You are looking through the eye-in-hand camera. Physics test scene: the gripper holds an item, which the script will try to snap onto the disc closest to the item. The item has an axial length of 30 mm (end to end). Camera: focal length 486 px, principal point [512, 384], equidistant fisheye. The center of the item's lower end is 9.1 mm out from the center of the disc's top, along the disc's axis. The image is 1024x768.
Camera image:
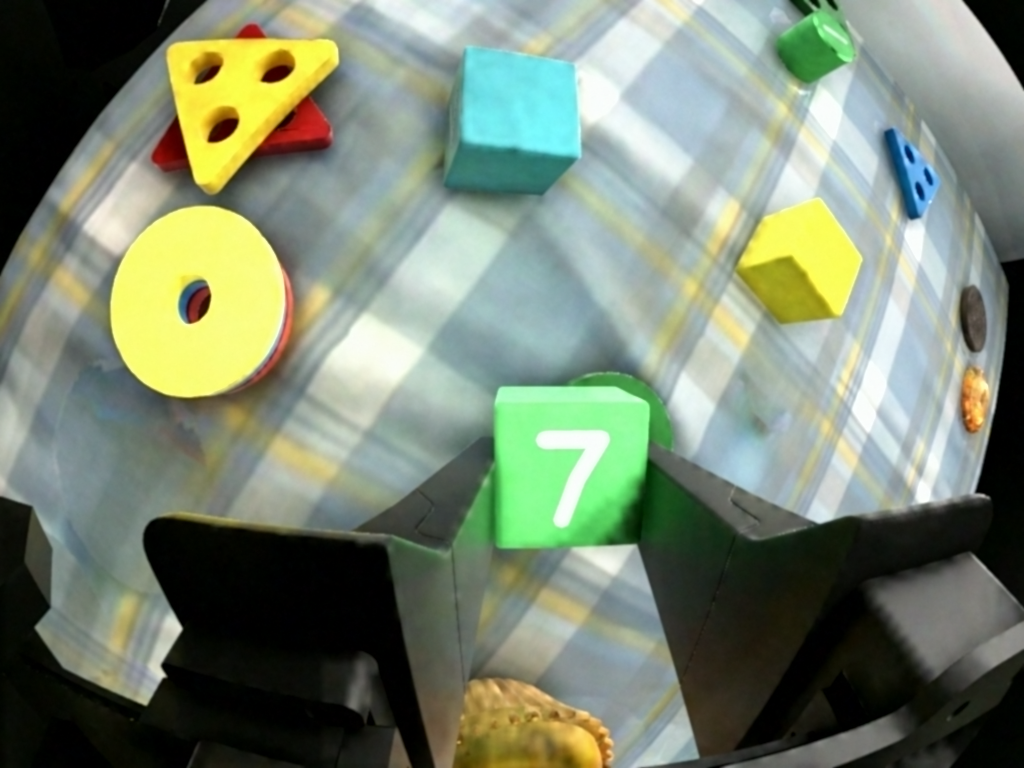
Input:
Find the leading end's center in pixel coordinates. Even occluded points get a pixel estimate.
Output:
[557, 445]
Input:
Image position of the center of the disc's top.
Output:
[610, 449]
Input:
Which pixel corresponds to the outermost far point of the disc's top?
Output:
[669, 469]
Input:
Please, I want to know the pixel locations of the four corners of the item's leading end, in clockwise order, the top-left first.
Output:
[498, 386], [617, 386], [613, 499], [498, 501]
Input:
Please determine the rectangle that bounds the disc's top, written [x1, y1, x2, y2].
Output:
[538, 372, 673, 523]
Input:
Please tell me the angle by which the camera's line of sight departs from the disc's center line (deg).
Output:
28.4
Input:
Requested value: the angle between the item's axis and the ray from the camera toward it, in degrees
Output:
13.8
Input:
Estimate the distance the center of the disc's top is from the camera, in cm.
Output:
14.0 cm
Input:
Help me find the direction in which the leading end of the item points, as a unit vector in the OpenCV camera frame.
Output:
[0.00, -0.09, 1.00]
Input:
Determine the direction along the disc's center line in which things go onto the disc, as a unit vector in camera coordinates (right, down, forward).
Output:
[-0.27, -0.01, 0.96]
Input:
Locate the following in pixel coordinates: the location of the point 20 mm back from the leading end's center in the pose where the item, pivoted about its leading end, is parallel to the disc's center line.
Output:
[590, 457]
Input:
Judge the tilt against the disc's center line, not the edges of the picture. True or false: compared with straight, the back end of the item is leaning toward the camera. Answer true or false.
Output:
true
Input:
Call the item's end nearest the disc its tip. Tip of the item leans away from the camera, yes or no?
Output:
Yes
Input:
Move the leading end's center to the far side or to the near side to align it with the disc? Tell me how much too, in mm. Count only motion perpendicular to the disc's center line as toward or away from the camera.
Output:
20 mm to the far side
